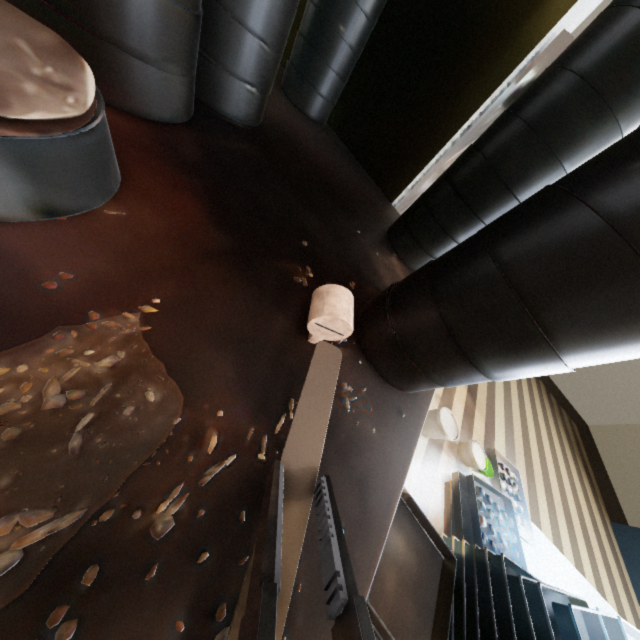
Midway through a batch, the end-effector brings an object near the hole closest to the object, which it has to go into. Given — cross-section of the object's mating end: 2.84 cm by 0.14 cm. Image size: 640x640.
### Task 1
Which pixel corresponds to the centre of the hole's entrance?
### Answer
(329, 329)
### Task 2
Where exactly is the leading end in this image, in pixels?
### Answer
(331, 344)
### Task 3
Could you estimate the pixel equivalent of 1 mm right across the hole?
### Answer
1.0
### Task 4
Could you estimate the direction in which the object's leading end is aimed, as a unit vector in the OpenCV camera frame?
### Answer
[0.25, -0.80, 0.54]
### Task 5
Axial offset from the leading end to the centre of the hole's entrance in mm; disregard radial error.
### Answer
14.7 mm
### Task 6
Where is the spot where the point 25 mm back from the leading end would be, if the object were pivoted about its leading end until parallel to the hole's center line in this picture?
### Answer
(328, 369)
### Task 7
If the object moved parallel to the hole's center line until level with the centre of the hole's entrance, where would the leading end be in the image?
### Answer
(332, 331)
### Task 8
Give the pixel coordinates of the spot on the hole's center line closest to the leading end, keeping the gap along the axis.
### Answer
(328, 342)
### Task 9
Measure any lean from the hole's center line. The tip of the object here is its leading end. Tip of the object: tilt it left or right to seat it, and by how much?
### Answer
Left by 8.6°
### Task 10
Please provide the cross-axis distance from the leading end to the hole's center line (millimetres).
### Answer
3.6
